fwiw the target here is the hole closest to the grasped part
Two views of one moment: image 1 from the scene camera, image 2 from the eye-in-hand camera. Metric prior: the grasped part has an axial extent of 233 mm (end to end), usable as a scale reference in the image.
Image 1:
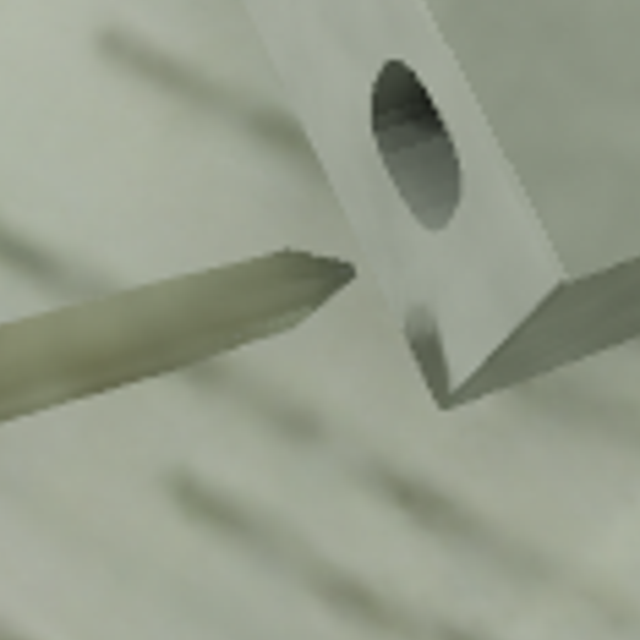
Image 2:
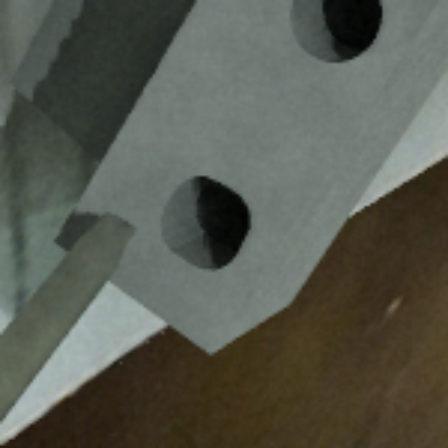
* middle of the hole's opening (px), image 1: [414, 146]
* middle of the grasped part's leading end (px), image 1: [352, 271]
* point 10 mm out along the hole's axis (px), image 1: [276, 192]
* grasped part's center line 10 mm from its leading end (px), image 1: [224, 308]
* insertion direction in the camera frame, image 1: [0.91, -0.26, 0.31]
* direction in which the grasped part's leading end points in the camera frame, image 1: [0.86, -0.17, 0.47]
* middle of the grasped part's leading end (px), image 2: [123, 222]
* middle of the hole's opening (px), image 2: [204, 223]
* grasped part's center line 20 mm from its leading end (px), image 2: [85, 270]
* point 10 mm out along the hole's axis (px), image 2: [176, 237]
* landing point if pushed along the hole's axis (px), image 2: [136, 216]
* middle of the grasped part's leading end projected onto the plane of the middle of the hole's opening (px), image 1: [410, 251]
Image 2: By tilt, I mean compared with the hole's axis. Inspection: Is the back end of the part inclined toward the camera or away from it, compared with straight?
The back end is inclined 5.7° toward the camera.
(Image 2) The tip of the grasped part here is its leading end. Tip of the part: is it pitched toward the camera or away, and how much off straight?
Away, 5.7°
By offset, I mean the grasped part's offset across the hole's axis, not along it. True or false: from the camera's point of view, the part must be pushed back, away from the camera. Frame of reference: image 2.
False
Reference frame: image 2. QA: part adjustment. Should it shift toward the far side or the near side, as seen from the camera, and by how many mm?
Near side, 7.8 mm
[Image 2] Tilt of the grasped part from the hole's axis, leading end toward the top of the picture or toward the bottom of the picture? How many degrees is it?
up, 9.4°
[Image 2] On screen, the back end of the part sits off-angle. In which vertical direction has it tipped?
Down
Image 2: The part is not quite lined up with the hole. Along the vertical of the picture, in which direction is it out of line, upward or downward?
Upward
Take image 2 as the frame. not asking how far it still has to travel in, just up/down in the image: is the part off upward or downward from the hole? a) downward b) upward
b
